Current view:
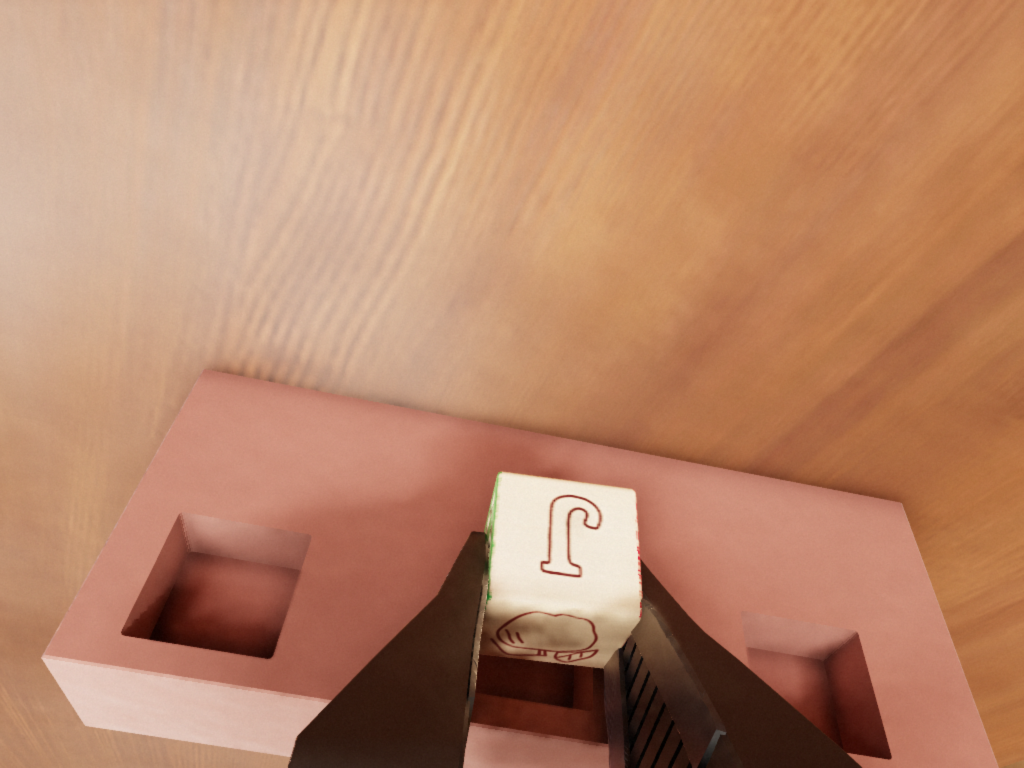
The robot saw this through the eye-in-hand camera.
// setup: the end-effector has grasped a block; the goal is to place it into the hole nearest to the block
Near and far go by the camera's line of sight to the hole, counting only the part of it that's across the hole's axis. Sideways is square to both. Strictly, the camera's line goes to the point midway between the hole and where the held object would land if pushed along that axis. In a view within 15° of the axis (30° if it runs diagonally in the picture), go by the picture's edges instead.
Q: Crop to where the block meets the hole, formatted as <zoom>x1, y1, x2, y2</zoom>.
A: <zoom>430, 438, 760, 768</zoom>
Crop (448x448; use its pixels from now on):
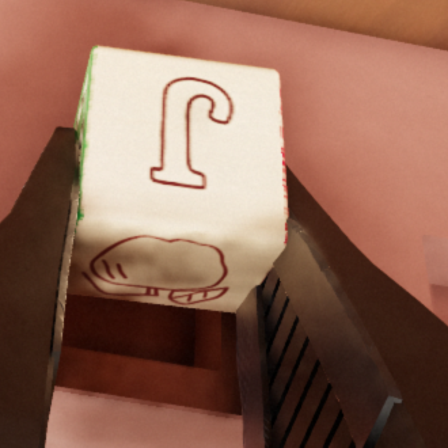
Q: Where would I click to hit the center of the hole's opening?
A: (132, 264)
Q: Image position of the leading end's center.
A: (151, 219)
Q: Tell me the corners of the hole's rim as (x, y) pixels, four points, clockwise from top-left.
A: (52, 168), (221, 198), (221, 371), (28, 340)
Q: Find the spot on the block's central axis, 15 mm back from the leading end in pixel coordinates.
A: (168, 179)
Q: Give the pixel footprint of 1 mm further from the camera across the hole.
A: 5.5
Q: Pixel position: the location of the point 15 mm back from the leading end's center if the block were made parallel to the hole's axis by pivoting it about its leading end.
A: (172, 174)
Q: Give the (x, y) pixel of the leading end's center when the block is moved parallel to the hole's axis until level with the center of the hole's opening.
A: (146, 229)
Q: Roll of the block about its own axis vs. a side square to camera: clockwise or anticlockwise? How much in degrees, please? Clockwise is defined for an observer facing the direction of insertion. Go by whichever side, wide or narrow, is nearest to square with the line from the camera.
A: Anticlockwise, 19°
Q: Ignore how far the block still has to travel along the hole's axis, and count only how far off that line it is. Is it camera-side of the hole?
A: No.
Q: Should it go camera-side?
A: Yes.
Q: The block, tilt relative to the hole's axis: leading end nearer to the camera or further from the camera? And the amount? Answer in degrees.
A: Further, 4°
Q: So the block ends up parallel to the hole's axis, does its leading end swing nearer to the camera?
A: Yes
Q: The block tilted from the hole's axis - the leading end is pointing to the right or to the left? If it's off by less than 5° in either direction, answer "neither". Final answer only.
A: neither
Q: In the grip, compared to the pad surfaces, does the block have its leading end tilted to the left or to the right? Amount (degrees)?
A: 0°
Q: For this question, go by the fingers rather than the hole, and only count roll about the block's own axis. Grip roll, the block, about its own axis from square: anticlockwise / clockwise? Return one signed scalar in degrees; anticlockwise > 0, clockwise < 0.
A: 1
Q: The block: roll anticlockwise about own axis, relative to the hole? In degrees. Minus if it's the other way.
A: 2
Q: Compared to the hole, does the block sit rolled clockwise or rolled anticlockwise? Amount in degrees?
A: Anticlockwise, 2°
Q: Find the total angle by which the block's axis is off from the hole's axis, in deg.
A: 4°
